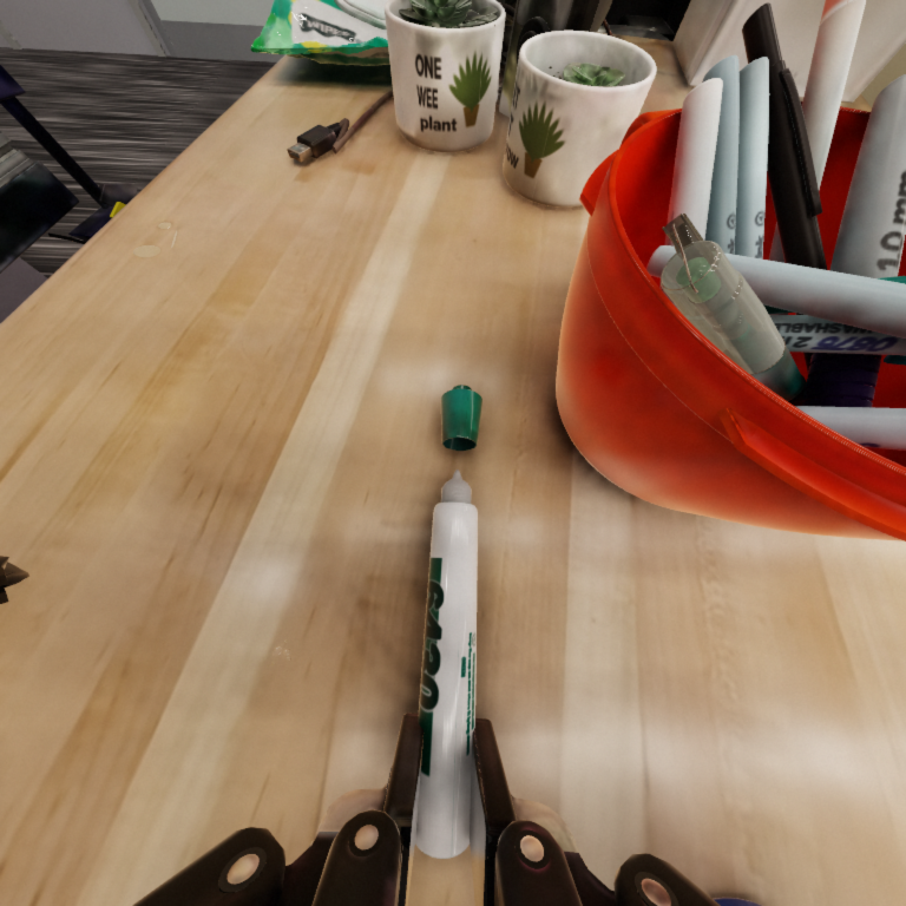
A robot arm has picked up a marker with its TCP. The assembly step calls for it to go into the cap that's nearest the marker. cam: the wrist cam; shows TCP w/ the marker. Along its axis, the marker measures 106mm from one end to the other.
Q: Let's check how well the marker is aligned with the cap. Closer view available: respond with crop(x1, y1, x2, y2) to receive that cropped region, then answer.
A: crop(350, 400, 560, 610)
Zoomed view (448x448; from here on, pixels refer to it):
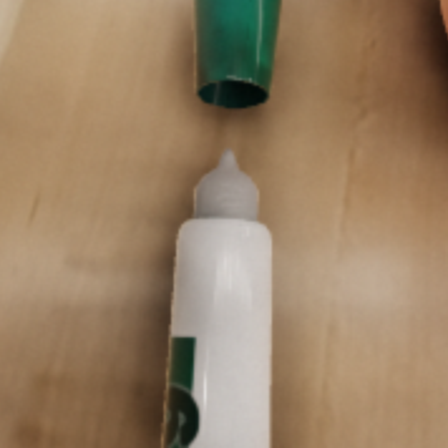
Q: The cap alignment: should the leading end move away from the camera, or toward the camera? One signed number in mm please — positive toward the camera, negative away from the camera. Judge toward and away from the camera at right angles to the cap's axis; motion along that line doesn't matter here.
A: 0
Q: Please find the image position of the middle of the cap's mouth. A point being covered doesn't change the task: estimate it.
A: (233, 94)
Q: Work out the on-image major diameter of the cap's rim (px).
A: 69 px
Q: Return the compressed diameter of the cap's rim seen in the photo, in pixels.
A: 27 px
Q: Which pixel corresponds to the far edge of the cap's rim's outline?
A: (232, 107)
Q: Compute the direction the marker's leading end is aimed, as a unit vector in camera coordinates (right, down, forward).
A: [0.05, -0.93, 0.36]
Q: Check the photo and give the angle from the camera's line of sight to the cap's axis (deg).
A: 67 degrees
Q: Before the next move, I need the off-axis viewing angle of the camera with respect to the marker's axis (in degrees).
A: 72 degrees
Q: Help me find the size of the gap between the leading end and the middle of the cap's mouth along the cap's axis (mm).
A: 12 mm
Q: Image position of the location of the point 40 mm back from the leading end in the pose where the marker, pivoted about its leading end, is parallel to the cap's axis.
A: (217, 372)
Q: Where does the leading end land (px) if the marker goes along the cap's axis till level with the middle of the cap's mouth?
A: (230, 94)
